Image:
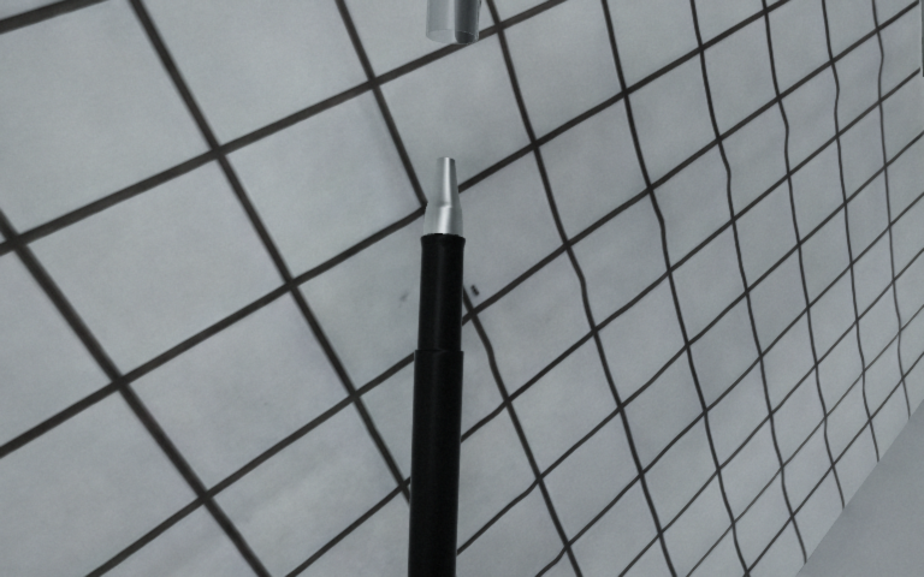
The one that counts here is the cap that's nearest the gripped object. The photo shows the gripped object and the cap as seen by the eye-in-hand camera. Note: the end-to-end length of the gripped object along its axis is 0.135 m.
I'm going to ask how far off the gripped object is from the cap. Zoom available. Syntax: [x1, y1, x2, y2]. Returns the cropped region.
[260, 0, 600, 340]
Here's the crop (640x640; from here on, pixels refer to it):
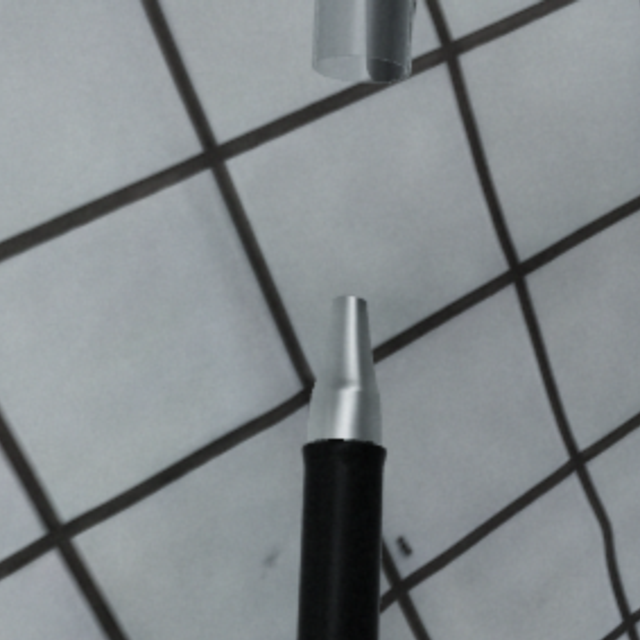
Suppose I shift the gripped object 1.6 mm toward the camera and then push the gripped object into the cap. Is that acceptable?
No. Swing the gripped object's tail end 12° away from the camera, pivoting on its leading end. Then make that move, and guide it straight in.
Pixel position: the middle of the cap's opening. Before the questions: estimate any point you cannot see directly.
[361, 69]
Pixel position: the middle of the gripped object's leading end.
[349, 298]
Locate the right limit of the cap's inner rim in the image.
[407, 72]
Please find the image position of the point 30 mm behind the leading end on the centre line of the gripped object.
[339, 591]
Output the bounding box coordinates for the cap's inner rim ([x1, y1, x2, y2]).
[315, 56, 406, 81]
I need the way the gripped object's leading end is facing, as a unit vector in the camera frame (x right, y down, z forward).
[0.03, -1.00, 0.07]
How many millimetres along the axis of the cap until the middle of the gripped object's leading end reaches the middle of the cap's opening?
21.9 mm
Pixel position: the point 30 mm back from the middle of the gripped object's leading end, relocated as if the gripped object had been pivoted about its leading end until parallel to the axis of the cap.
[335, 586]
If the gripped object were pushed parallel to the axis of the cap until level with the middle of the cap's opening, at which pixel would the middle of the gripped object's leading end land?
[360, 74]
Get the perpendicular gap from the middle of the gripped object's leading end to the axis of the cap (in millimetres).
1.6 mm
